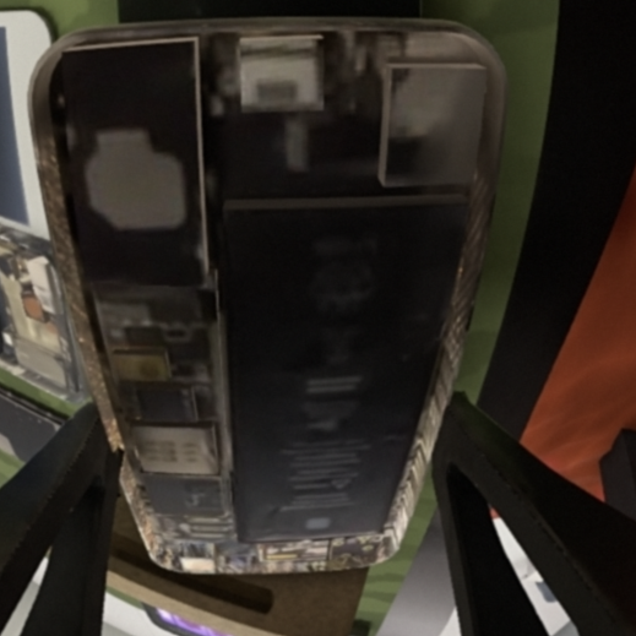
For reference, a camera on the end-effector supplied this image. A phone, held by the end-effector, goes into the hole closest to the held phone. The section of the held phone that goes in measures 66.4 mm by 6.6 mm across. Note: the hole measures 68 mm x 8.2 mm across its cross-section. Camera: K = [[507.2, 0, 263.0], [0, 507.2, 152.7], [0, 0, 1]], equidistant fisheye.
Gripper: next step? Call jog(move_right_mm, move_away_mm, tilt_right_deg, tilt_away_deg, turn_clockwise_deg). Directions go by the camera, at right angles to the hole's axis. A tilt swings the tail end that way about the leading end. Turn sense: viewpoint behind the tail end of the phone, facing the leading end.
jog(-31.4, 7.4, 0, 2, 21)

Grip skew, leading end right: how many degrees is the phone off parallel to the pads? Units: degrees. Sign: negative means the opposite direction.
0
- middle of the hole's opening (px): (160, 564)
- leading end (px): (274, 565)
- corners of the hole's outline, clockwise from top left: (73, 511), (279, 591), (268, 615), (59, 529)
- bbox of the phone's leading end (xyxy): [173, 548, 377, 572]
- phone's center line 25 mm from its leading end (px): (274, 526)
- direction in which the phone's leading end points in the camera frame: [0.02, 0.95, 0.32]
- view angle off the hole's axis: 28°
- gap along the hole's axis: 2.2 mm
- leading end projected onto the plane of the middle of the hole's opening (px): (274, 568)
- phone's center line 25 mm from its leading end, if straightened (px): (274, 523)
